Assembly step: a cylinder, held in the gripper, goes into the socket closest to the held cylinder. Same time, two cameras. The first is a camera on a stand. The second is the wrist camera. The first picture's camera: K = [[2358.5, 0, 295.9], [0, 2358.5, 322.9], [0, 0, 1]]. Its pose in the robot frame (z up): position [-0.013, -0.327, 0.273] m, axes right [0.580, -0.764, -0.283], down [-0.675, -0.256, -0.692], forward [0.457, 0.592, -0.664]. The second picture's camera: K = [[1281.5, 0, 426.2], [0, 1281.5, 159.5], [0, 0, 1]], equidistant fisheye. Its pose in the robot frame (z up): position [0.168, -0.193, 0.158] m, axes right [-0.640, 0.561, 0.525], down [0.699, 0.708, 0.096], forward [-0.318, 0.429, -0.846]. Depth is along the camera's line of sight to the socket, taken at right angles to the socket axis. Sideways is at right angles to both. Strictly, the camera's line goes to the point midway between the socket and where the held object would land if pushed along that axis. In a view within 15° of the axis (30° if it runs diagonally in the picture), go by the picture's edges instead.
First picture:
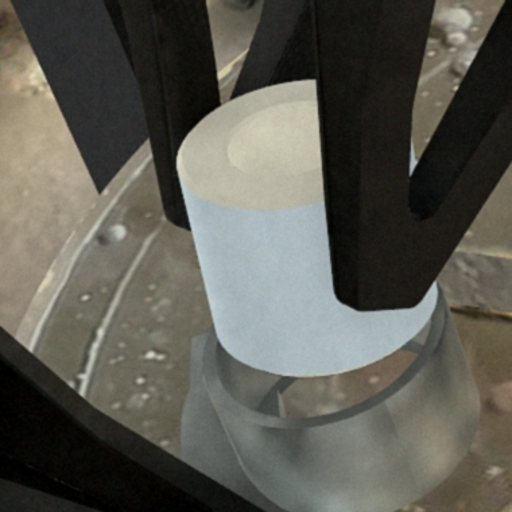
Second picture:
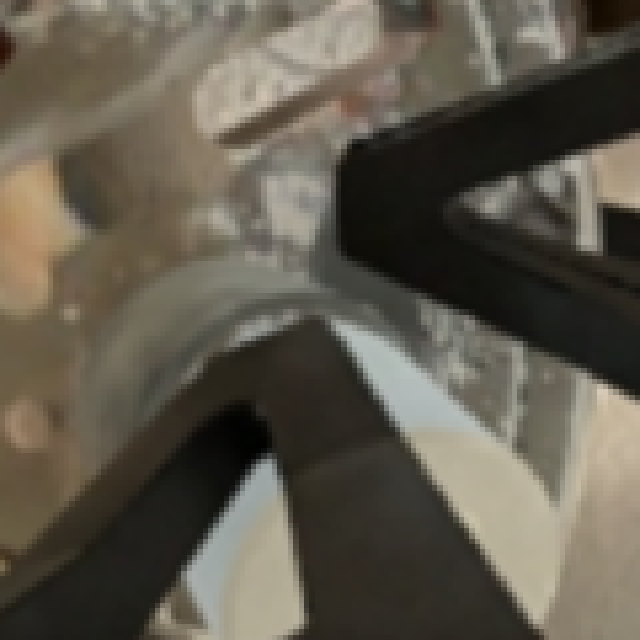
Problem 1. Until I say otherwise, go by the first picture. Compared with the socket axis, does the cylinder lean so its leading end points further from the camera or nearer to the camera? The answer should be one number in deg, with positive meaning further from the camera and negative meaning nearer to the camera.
-6.2
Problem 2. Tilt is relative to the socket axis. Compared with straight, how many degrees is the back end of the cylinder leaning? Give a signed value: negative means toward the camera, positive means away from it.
+6.2°
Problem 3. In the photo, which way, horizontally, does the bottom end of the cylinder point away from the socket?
Left
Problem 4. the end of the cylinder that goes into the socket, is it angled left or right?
left
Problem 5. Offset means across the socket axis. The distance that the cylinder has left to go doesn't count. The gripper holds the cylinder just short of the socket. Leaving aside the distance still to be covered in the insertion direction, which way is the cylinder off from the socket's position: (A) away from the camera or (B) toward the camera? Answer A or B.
B
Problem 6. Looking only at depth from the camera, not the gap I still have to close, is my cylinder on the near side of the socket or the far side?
It's on the near side.
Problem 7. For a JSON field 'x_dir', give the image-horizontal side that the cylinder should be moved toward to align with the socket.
left
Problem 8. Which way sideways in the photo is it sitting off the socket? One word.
right
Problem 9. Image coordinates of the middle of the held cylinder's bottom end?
(327, 314)
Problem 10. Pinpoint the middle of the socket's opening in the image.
(322, 334)
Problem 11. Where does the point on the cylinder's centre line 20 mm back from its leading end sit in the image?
(305, 206)
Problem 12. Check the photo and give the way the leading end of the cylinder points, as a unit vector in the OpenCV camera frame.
[0.17, 0.80, 0.57]
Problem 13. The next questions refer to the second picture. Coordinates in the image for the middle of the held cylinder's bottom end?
(293, 458)
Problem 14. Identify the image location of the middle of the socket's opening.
(290, 454)
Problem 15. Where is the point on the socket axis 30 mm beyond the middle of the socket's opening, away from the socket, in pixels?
(423, 541)
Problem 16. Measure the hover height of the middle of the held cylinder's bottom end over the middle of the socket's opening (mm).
4.8
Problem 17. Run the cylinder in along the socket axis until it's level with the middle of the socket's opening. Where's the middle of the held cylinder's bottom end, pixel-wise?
(276, 446)
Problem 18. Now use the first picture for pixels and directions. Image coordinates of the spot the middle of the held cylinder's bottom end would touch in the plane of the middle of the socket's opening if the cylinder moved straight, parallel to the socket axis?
(335, 335)
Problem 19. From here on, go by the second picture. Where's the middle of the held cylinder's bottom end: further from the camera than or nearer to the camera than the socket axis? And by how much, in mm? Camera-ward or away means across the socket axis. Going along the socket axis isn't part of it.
2.3 mm nearer
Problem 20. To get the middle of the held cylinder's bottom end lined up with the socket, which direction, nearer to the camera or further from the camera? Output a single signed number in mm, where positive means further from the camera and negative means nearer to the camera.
2.3
